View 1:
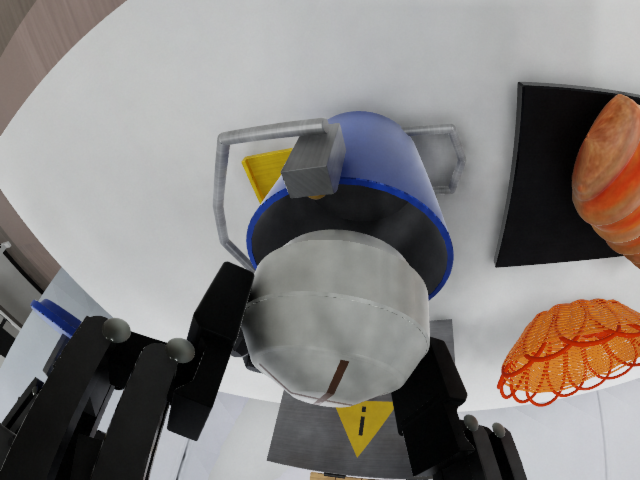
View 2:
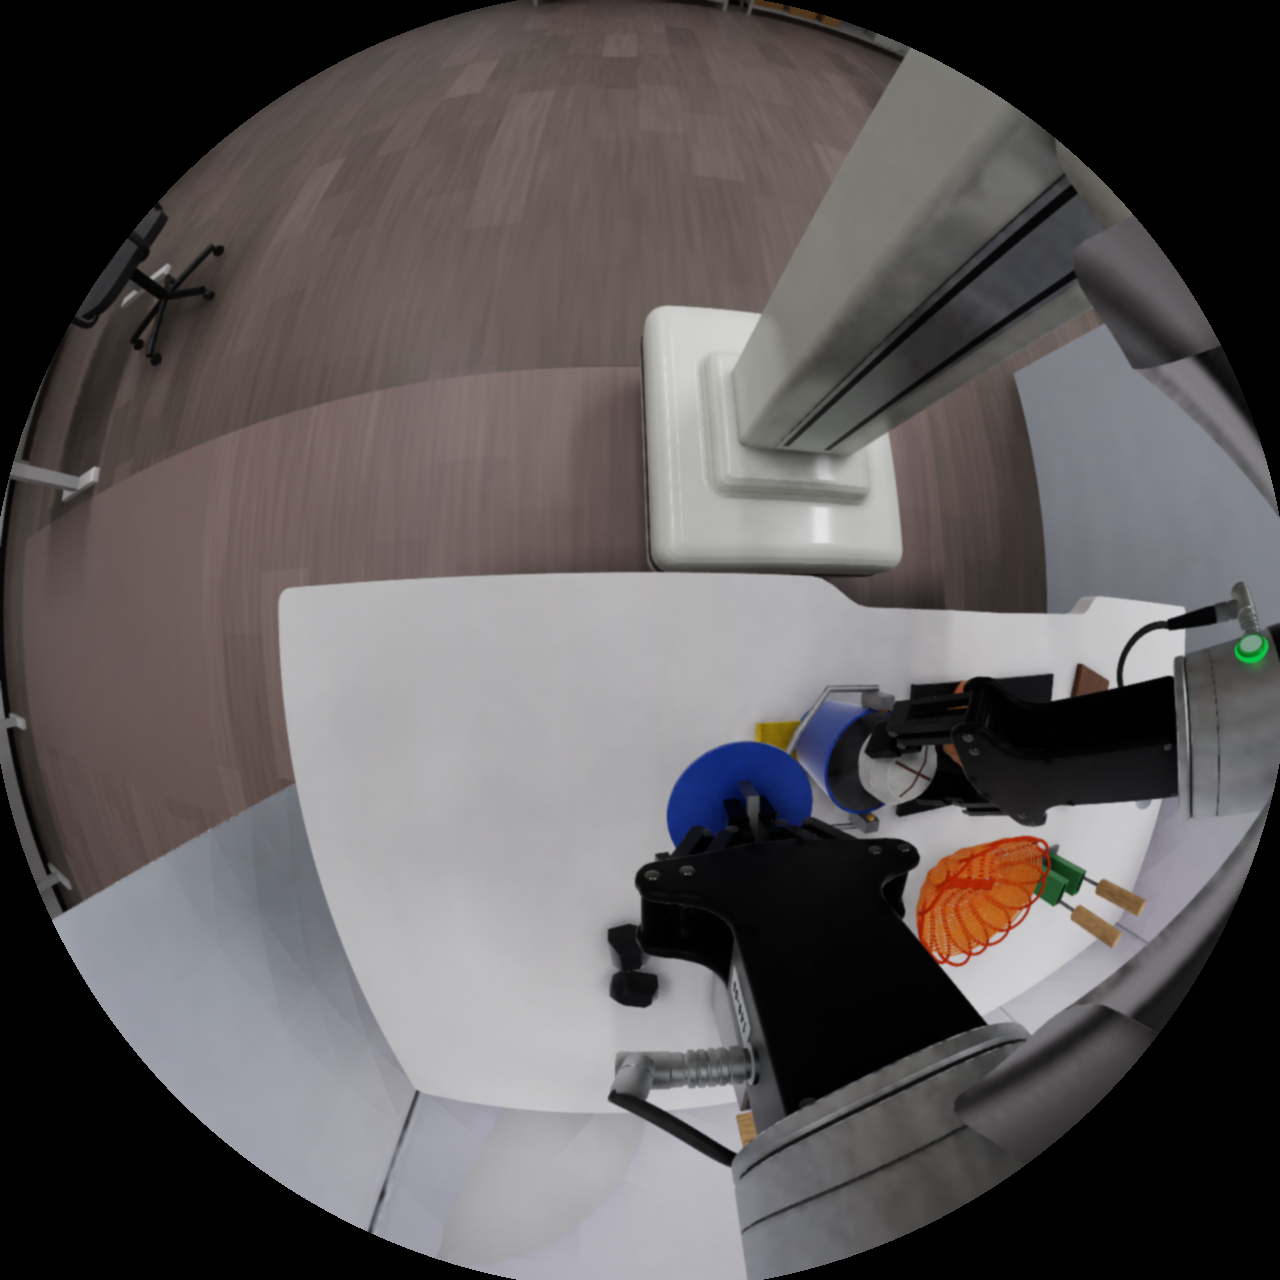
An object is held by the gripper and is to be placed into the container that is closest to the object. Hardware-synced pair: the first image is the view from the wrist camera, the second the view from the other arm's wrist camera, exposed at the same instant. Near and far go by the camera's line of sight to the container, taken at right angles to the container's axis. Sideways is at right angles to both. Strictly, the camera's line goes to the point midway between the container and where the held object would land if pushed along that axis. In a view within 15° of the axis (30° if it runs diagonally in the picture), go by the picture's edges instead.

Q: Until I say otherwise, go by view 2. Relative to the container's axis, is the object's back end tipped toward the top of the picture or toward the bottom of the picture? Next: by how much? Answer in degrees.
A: Down, 1°
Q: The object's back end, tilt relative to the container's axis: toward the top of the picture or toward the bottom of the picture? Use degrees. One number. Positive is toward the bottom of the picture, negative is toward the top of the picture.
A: +1
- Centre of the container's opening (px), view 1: (347, 267)
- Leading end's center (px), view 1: (343, 276)
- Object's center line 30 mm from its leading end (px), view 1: (325, 382)
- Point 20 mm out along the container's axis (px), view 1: (338, 323)
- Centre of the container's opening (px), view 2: (872, 763)
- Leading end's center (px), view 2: (884, 754)
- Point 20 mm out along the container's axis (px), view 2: (890, 773)
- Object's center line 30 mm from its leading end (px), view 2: (914, 771)
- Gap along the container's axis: 9.6 mm
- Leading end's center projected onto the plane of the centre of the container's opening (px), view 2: (875, 750)
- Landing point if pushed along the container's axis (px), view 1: (347, 250)
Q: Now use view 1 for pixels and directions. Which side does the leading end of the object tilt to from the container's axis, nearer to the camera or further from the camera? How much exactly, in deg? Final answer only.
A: Nearer, 1°
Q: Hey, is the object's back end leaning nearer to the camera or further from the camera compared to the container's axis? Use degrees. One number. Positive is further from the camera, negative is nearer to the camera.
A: +1
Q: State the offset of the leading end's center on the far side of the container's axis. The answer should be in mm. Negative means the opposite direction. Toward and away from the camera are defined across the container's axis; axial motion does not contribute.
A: -7.7
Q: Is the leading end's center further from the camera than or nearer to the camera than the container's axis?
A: Nearer
